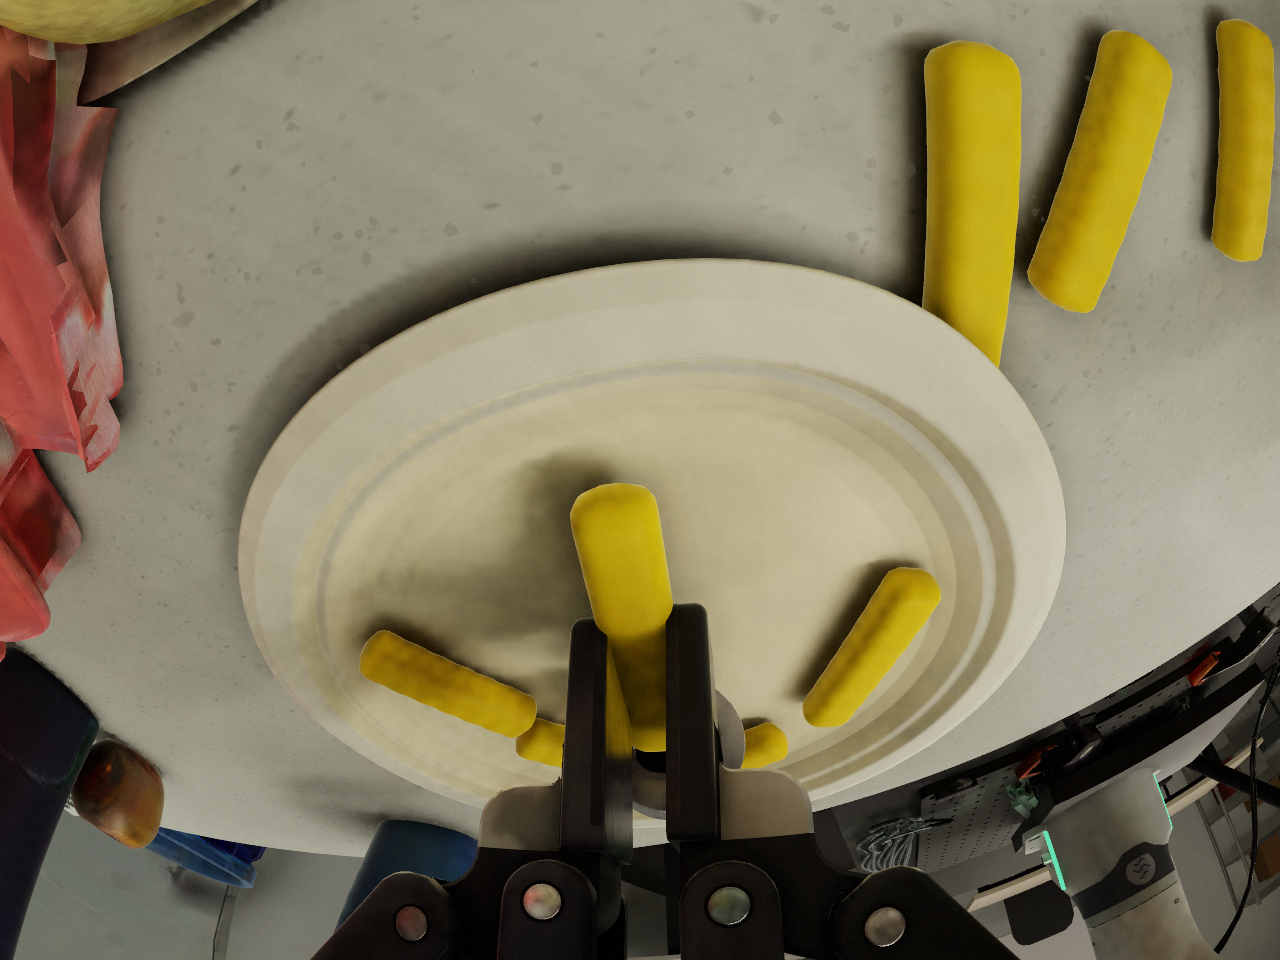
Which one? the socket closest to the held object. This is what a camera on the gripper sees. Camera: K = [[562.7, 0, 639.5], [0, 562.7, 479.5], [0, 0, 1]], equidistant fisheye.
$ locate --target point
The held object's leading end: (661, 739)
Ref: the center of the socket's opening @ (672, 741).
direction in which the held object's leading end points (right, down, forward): [0.15, 0.89, 0.42]
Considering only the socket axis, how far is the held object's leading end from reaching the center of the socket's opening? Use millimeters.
Unclear from nearly end-on: roughly 1 to 14 mm. A side view would settle it.
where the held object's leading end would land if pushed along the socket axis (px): (661, 745)
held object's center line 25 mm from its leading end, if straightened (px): (662, 702)
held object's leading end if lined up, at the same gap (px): (673, 736)
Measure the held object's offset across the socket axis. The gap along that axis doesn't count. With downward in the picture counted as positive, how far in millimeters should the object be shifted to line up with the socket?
-1 mm
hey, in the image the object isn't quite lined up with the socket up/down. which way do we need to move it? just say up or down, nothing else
up
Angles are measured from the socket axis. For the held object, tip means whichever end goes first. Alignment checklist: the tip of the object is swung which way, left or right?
right
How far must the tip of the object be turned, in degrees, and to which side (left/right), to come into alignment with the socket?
7.4 degrees, left
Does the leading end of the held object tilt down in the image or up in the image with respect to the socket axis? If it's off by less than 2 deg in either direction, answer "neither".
down
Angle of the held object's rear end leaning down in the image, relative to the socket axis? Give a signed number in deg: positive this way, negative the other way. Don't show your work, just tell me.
-24.5
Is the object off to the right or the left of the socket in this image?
The left
